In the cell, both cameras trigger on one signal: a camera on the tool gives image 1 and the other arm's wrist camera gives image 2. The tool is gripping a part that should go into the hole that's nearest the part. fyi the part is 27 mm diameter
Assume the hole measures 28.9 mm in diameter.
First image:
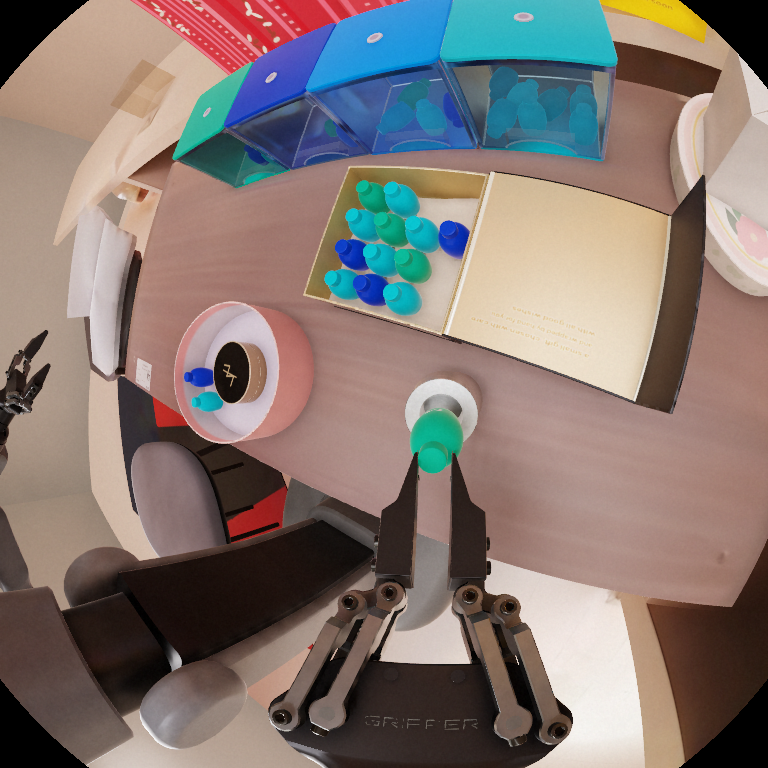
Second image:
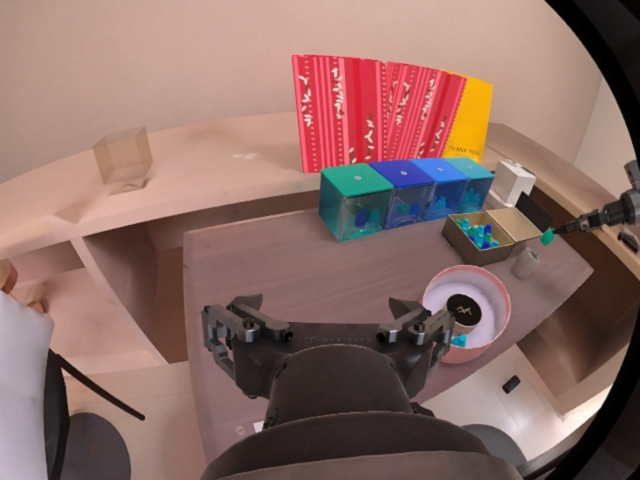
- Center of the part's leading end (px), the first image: [439, 427]
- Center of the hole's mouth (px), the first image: [441, 415]
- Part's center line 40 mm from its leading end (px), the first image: [432, 460]
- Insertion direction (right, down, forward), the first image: [0.22, -0.21, 0.95]
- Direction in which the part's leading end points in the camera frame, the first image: [0.23, -0.25, 0.94]
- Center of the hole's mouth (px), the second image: [533, 254]
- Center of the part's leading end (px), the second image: [542, 242]
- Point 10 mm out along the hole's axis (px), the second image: [536, 251]
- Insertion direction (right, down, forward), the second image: [-0.34, 0.68, 0.65]
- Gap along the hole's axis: 3.68 cm
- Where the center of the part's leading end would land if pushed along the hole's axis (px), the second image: [532, 253]
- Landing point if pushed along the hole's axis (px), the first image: [443, 408]
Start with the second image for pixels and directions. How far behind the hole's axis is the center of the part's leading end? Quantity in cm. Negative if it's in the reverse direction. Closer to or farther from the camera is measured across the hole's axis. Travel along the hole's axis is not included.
0.12
